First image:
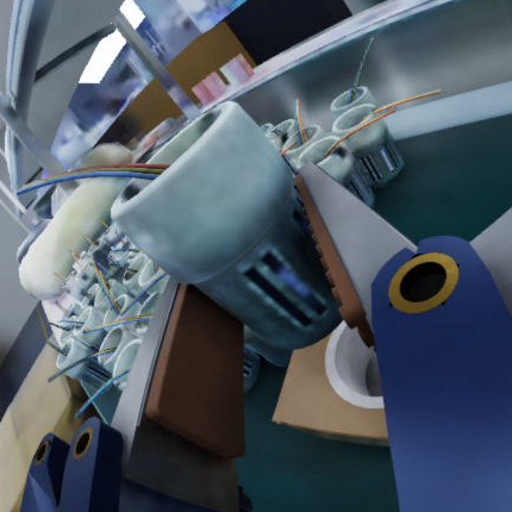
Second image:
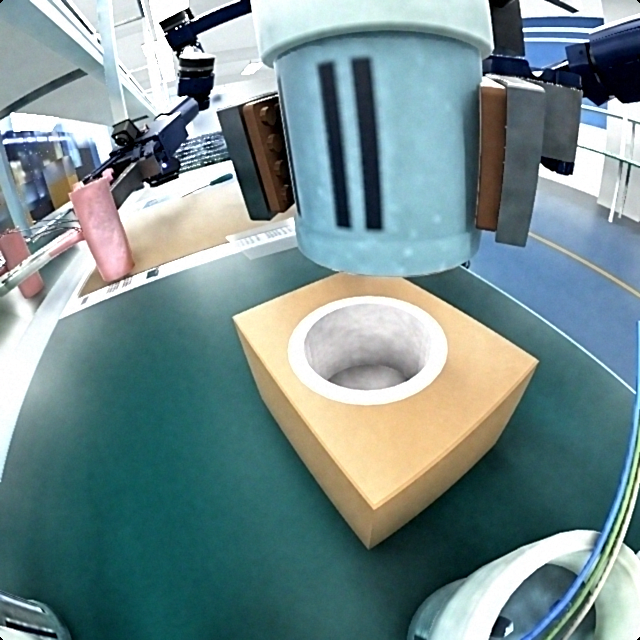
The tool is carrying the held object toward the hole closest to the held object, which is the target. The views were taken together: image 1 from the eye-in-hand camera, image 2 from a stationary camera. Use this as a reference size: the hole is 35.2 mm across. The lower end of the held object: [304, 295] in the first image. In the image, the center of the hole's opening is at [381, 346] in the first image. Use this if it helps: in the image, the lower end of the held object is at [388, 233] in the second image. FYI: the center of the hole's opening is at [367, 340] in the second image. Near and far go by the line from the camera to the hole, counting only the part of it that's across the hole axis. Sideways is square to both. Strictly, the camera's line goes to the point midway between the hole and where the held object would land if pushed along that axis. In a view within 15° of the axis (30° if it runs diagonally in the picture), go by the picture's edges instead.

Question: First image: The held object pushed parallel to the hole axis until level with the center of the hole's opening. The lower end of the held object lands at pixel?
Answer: [355, 342]
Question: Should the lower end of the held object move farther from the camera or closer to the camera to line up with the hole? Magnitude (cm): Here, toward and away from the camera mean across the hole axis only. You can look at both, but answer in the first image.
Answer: Closer, 0.90 cm
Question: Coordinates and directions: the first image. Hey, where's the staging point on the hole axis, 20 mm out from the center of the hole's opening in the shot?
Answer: [356, 322]
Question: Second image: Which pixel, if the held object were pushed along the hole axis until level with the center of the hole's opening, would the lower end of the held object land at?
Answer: [386, 364]
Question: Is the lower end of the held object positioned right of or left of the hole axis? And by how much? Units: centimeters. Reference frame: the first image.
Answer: Left, 0.49 cm
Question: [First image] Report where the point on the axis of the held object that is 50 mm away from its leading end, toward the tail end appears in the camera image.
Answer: [175, 161]
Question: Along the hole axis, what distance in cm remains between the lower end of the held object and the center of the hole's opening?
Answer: 3.39 cm
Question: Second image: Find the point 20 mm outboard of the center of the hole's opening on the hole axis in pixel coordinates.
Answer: [365, 275]
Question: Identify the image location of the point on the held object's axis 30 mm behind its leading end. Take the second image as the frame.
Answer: [378, 67]
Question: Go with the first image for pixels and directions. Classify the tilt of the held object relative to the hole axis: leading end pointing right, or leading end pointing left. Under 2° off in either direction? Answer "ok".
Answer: ok
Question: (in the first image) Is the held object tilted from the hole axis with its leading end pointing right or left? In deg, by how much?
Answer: 0°
